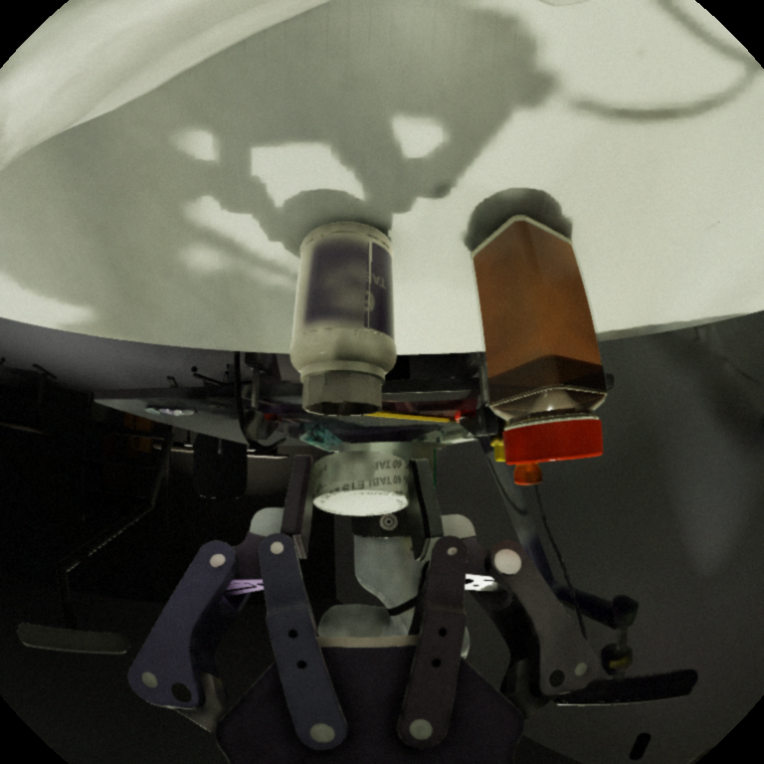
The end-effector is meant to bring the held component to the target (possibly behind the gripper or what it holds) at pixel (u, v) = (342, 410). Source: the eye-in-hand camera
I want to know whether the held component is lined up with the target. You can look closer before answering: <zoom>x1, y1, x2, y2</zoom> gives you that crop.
<zoom>240, 340, 460, 560</zoom>
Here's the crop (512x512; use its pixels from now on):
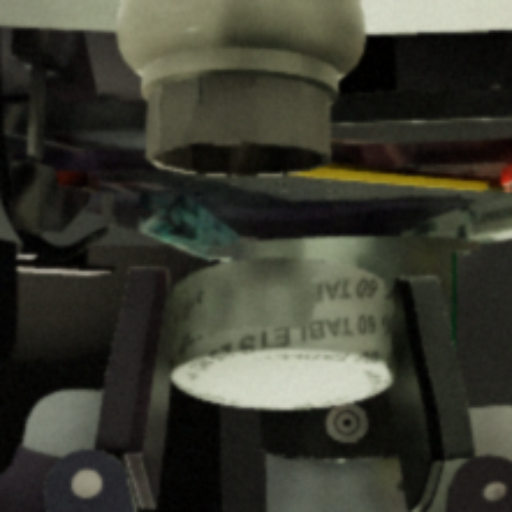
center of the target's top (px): [239, 162]
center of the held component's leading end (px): [282, 303]
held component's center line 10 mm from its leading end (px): [282, 356]
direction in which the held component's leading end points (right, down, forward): [-0.03, -0.81, 0.59]
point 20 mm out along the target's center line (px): [238, 273]
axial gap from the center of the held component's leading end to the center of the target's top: 25.3 mm
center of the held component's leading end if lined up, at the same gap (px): [238, 303]
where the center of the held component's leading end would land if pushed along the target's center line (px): [281, 163]
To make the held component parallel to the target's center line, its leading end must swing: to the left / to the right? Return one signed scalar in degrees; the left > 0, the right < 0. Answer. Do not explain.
1
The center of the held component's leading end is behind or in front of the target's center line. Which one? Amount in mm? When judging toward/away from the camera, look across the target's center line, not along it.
Unclear from this view: probably between 9.0 mm in front and 2.0 mm behind. A closer look or another angle would help.
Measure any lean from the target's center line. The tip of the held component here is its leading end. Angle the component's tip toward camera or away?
toward
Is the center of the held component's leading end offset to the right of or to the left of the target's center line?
right
